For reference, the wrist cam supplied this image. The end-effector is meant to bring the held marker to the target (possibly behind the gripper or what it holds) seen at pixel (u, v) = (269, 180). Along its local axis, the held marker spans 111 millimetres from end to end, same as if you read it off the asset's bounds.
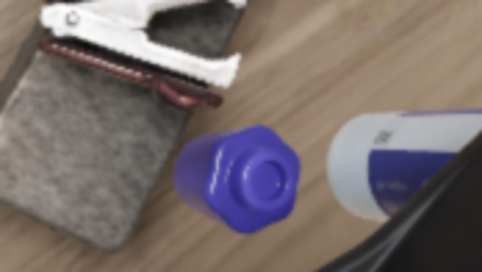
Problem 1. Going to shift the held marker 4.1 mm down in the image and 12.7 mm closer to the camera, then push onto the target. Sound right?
Not yet. Swing the held marker's back end 5° farther from the camera, pivoting on its leading end. Then make that move, and guide it straight on.

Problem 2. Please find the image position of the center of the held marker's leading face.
(373, 165)

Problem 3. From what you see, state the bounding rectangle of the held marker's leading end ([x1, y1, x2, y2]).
[326, 113, 417, 218]

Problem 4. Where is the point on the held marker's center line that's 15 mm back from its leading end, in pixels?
(414, 168)

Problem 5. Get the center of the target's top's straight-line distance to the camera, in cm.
17.1 cm

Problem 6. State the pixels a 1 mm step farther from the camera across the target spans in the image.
5.1

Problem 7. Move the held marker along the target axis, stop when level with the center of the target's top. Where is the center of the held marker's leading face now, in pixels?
(334, 162)

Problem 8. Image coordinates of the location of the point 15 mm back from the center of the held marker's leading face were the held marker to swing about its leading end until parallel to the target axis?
(421, 168)
